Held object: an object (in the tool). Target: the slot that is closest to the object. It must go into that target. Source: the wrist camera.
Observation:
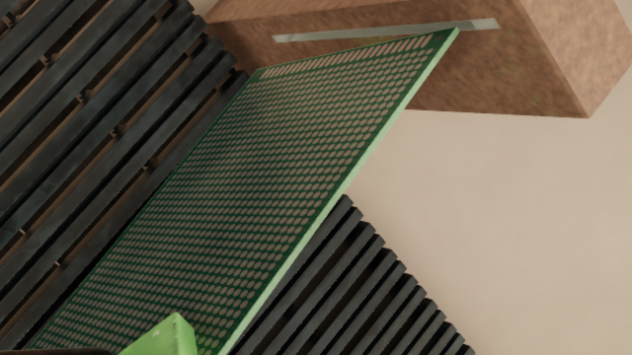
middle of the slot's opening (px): x=366, y=32
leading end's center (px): x=344, y=52
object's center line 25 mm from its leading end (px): x=294, y=117
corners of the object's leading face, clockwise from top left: x=257, y=69, x=457, y=25, x=460, y=31, x=260, y=72
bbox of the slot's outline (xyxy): [284, 20, 476, 41]
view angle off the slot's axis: 62°
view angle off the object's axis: 56°
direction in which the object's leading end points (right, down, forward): [0.57, -0.75, 0.33]
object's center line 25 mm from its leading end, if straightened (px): x=287, y=118
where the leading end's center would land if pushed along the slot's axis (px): x=364, y=30

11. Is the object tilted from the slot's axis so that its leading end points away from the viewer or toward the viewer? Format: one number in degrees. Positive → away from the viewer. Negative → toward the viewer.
8

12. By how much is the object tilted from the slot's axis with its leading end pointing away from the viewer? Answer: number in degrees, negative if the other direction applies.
8

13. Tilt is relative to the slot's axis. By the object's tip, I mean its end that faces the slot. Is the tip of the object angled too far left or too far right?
Too far left

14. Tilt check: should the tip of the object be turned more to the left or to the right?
right

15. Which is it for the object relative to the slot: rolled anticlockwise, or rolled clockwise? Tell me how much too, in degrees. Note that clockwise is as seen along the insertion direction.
1° anticlockwise
